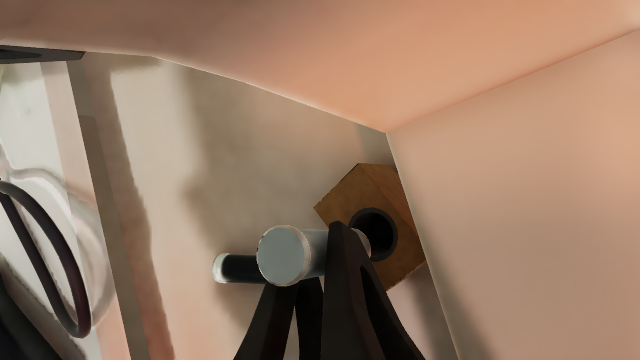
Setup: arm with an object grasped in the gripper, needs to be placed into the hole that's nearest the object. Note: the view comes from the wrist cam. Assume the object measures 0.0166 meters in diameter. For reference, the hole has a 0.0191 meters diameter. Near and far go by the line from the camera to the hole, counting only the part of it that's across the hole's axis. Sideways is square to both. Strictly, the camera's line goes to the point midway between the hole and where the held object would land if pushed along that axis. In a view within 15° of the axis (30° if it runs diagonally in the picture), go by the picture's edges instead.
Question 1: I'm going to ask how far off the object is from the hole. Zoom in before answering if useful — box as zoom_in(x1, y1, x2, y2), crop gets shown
zoom_in(220, 130, 440, 350)
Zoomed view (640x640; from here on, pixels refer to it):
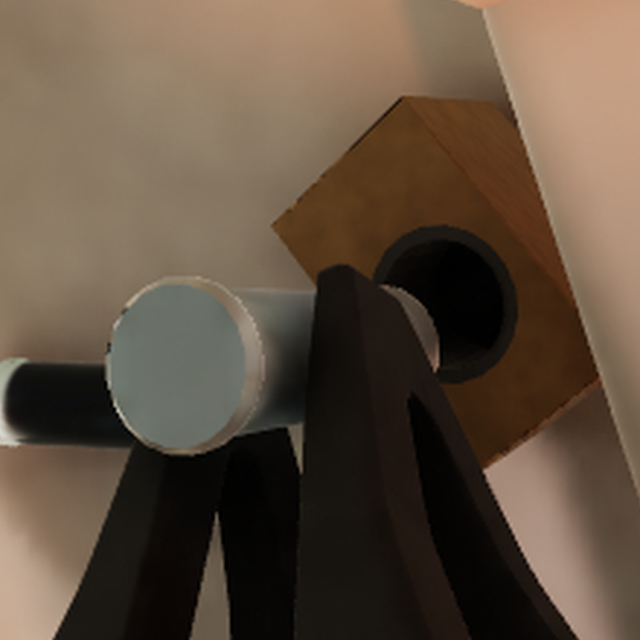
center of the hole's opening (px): (441, 304)
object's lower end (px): (381, 349)
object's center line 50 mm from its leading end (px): (176, 365)
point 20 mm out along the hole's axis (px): (383, 322)
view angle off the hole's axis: 24°
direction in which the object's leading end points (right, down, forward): [0.45, 0.12, 0.88]
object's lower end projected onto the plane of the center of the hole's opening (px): (446, 325)
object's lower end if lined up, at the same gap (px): (375, 325)
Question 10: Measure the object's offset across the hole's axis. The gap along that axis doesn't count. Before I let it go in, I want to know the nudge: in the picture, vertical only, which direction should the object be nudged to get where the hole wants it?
Up
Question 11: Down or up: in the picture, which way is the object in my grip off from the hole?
down
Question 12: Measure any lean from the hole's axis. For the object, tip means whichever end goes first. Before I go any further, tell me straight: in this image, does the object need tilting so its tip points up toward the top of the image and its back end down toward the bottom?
Yes
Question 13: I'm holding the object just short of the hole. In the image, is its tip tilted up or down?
Down
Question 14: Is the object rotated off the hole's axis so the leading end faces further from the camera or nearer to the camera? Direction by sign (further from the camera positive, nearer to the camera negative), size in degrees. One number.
5
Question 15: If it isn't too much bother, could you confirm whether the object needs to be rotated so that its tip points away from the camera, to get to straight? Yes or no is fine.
No
